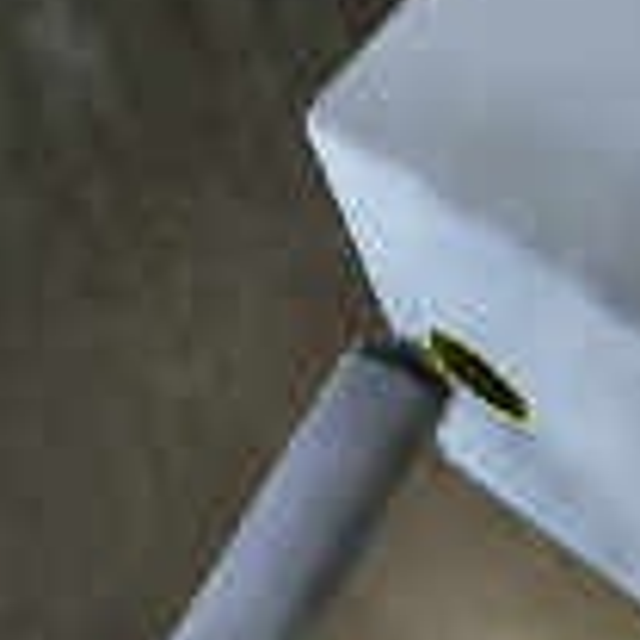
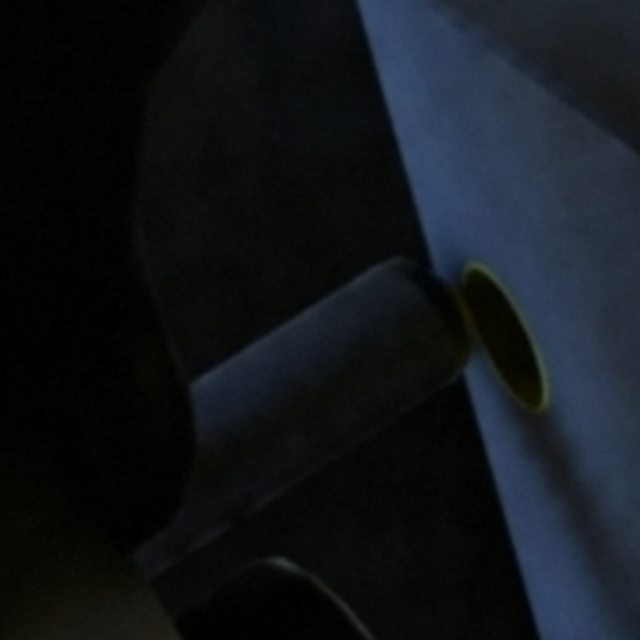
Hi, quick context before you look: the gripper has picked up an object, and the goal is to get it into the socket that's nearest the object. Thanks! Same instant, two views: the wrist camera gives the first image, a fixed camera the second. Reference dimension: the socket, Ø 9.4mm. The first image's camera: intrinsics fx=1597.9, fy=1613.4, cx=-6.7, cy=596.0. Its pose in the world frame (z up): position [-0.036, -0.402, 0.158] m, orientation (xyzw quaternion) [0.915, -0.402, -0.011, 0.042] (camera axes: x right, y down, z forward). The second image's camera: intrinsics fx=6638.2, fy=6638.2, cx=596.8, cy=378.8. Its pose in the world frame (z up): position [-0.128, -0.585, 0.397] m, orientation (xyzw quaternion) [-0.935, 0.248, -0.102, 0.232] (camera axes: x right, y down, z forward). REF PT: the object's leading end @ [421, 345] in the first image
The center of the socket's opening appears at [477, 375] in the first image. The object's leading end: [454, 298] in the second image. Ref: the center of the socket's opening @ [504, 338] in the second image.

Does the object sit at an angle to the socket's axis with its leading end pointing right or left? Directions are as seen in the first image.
left

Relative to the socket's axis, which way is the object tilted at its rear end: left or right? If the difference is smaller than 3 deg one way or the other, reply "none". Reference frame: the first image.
right

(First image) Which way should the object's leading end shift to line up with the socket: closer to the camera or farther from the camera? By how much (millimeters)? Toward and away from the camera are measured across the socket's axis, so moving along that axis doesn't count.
0 mm

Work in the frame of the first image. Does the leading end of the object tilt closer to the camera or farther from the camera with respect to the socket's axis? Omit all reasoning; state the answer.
farther

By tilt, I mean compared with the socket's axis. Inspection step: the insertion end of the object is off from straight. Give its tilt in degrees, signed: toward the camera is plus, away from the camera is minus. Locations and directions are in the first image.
-5°
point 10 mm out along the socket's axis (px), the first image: [380, 479]
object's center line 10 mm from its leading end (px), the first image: [348, 464]
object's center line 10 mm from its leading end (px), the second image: [331, 377]
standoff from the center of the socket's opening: 1 mm
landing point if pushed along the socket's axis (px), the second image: [468, 291]
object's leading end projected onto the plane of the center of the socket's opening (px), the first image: [430, 334]

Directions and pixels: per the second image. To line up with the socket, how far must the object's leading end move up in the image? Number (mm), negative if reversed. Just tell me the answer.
-4

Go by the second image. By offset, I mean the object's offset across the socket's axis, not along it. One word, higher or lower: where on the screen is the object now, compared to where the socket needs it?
higher
